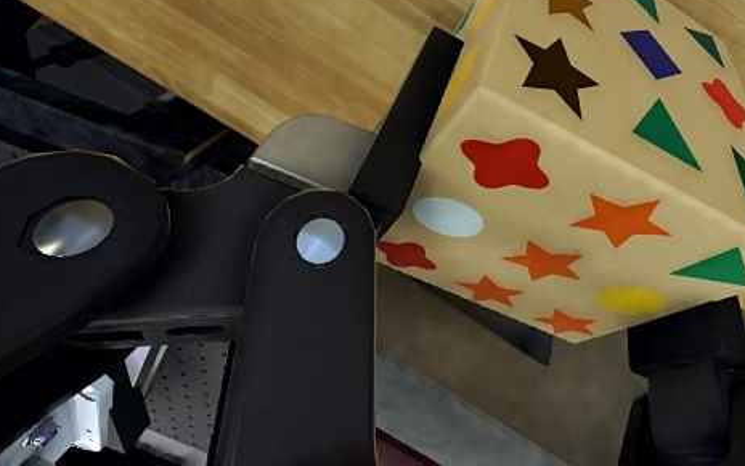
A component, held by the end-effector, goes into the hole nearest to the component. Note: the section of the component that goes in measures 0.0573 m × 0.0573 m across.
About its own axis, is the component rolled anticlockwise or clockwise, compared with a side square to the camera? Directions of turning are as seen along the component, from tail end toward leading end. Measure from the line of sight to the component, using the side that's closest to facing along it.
Anticlockwise
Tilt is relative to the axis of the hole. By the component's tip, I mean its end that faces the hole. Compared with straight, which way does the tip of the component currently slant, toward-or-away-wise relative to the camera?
Away from the camera
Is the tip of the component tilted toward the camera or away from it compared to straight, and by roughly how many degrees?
Away from the camera, 11.7°
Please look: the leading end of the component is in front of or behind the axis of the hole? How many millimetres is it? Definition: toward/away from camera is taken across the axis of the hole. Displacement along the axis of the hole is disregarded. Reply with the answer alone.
In front, 11.6 mm
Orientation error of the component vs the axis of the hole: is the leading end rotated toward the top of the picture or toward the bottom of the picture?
Up
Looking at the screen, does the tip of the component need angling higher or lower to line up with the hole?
Lower
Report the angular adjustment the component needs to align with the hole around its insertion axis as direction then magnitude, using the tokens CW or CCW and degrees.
CW 9.3
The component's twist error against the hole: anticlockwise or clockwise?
The twist error is anticlockwise.
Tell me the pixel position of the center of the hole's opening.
(481, 214)
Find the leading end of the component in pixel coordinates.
(492, 190)
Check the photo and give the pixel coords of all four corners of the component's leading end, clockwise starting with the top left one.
(429, 71), (580, 153), (573, 345), (344, 252)
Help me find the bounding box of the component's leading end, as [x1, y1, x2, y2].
[344, 71, 580, 345]
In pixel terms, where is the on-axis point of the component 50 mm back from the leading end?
(621, 78)
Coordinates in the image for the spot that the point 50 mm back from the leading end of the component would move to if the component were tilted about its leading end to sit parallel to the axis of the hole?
(626, 57)
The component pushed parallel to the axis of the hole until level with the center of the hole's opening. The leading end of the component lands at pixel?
(454, 227)
